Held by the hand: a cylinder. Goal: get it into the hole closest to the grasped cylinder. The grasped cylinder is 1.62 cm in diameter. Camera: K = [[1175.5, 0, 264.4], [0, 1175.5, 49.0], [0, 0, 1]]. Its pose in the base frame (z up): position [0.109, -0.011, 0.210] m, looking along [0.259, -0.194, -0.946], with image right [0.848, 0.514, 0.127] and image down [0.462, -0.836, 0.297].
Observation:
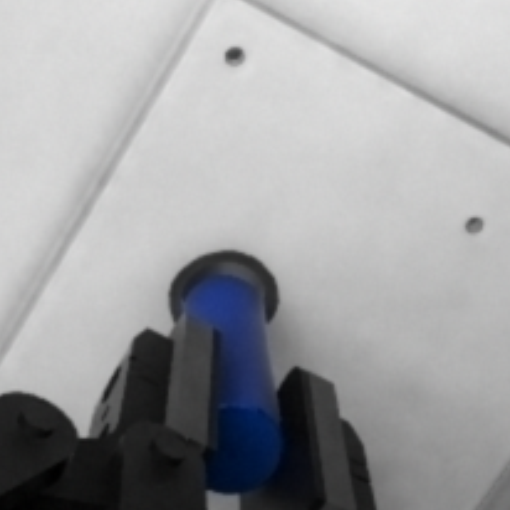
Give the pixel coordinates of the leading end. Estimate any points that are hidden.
[223, 312]
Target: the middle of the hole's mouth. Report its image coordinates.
[223, 300]
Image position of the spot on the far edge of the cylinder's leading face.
[229, 349]
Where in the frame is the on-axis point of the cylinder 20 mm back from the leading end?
[226, 361]
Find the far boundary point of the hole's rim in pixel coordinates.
[229, 337]
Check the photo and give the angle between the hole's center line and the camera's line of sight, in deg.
29.8
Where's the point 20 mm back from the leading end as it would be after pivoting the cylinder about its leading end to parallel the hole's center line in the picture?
[233, 368]
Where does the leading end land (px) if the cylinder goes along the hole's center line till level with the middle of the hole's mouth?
[221, 302]
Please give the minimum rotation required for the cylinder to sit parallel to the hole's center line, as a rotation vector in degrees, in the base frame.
[2, 5, 0]
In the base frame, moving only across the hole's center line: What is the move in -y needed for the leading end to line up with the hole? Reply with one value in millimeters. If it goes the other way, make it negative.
-0.6
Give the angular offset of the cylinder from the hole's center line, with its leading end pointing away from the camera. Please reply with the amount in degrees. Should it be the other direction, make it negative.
4.7
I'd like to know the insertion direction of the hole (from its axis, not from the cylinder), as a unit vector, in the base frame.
[0.00, 0.00, -1.00]
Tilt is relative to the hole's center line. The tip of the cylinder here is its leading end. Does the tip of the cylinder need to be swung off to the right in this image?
No.
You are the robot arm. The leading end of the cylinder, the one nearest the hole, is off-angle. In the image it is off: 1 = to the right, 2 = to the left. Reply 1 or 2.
1
